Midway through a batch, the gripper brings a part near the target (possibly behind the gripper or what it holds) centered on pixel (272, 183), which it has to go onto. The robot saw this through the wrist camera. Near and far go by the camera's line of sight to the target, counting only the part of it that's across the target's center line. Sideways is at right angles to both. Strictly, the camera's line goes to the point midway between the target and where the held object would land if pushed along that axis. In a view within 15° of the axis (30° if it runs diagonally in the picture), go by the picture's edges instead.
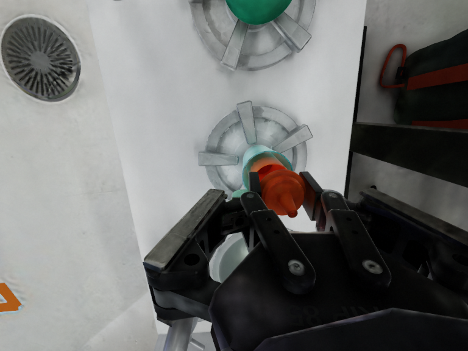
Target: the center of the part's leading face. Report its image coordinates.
[280, 191]
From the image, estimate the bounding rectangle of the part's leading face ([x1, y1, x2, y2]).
[256, 169, 304, 212]
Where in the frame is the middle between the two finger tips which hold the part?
[277, 182]
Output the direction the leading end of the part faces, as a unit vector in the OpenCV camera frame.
[-0.04, -0.38, 0.93]
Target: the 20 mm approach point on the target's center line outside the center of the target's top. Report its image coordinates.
[276, 191]
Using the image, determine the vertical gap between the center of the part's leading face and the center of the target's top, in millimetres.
27.2
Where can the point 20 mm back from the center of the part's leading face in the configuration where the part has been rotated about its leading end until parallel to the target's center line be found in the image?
[287, 203]
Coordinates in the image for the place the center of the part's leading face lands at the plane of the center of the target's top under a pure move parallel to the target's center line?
[273, 179]
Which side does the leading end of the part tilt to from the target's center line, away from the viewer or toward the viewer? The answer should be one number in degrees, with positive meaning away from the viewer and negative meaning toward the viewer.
-5
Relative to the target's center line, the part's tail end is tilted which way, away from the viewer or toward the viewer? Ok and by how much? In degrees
5° away
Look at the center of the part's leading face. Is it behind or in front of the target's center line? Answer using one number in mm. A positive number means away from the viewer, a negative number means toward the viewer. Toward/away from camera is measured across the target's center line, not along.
-1.9
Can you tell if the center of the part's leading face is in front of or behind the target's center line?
in front
